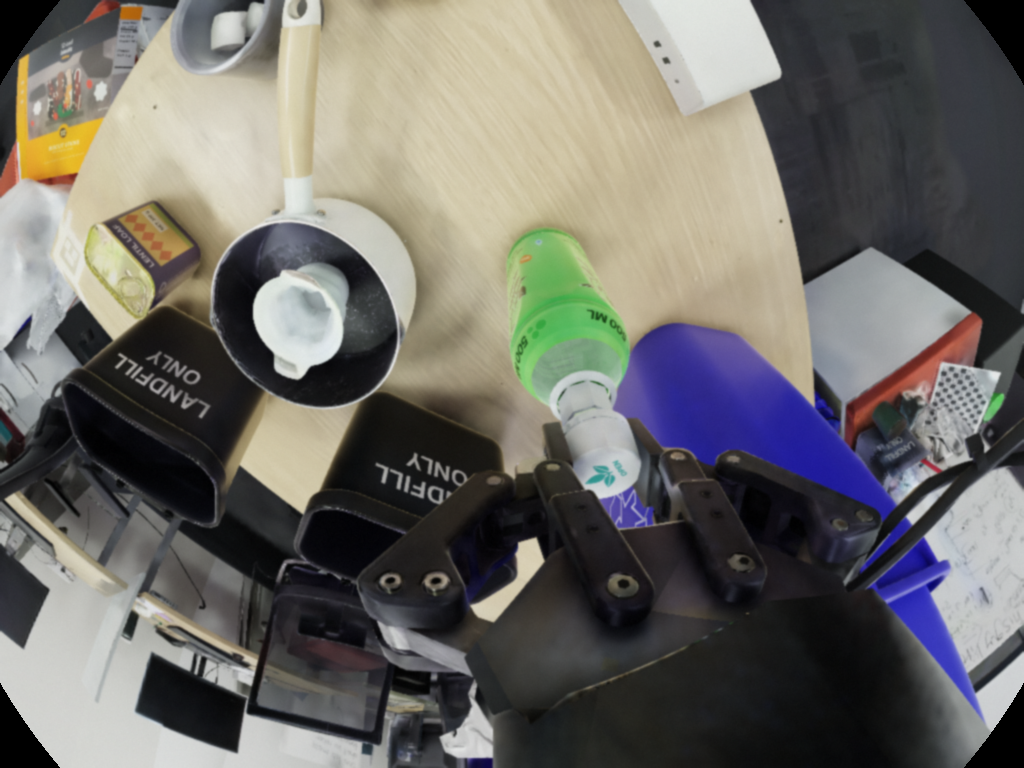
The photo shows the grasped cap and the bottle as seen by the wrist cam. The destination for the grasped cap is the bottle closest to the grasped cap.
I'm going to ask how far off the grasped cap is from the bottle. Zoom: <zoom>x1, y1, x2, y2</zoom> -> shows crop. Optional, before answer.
<zoom>500, 360, 660, 520</zoom>
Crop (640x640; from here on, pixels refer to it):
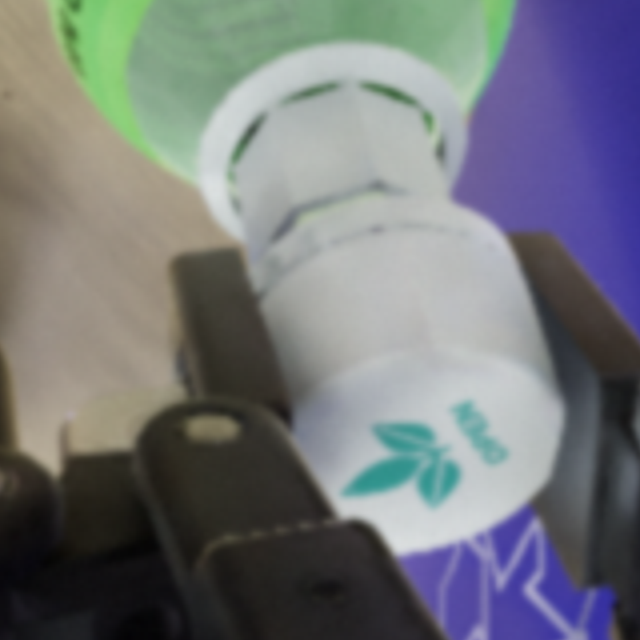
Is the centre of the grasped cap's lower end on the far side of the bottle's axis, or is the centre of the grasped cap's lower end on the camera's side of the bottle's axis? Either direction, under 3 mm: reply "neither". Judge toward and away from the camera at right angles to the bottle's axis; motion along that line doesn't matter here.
Camera's side
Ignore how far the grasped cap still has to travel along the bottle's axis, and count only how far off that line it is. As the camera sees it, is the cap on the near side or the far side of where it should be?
the near side
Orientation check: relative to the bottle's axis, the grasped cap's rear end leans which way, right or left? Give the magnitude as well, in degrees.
0°
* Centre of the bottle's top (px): (361, 268)
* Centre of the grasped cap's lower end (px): (375, 306)
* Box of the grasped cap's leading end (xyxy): [231, 193, 518, 406]
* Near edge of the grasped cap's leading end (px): (349, 199)
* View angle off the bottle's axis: 44°
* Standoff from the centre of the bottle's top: 12 mm
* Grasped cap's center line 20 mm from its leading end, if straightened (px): (412, 457)
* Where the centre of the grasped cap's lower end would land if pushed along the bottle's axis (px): (355, 226)
